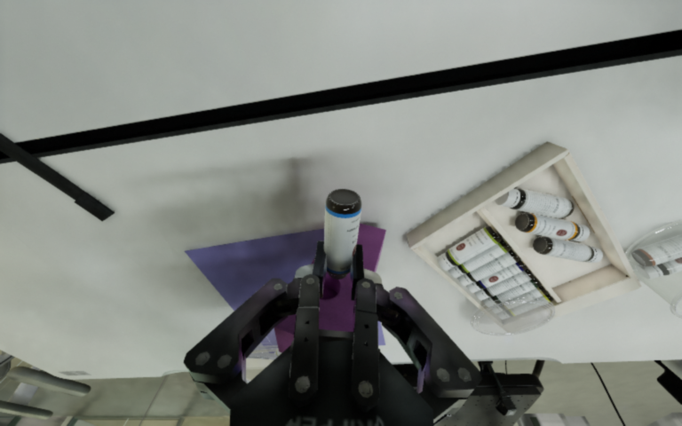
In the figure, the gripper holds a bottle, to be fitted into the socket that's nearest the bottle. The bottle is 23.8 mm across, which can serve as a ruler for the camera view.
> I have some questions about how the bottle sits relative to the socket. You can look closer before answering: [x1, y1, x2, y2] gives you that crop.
[240, 120, 440, 320]
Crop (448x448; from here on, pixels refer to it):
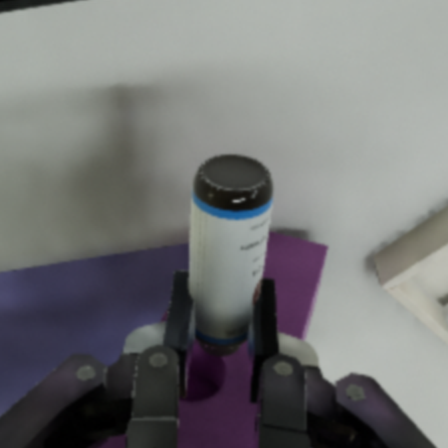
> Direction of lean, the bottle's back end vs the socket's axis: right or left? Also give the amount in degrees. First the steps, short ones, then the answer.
Leading end at (220, 338)
50 mm back along its center line: (229, 230)
If it were straight, that would be at (227, 230)
The difference has a component of 1.6 px right
At about 3.26 px/mm, that's 1.6 / 3.26 = 0.5 mm
Its back end leans asin(0.5 / 50) = 1° that way, so its leading end points left
=> Right, 1 degree
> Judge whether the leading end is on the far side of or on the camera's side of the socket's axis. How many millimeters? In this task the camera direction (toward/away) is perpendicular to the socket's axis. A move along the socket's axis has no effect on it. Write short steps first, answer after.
Leading end at (220, 338), socket at (192, 371)
Gap along the axis ≈ 32.8 mm
Pushed straight in, it lands at (216, 393)
Its miss has a component of 20.9 px towards the camera
Scale that way ≈ 2.1 px/mm
Offset = 20.9 / 2.1 = 10.0 mm
=> Camera's side, 10.0 mm
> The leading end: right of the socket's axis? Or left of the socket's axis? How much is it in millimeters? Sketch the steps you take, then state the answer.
Leading end at (220, 338), socket at (192, 371)
Gap along the axis ≈ 32.8 mm
Pushed straight in, it lands at (216, 393)
Its miss has a component of 25.0 px right
Scale that way ≈ 2.47 px/mm
Offset = 25.0 / 2.47 = 10.1 mm
=> Right, 10.1 mm
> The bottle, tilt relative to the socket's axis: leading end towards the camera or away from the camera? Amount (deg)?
0 degrees
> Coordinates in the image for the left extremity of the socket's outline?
(157, 370)
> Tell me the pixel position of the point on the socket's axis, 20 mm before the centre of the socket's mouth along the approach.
(193, 339)
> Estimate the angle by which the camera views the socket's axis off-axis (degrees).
37 degrees
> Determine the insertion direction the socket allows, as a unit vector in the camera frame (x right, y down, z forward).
[-0.05, 0.81, 0.59]
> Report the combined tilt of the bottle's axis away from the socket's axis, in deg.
1 degree
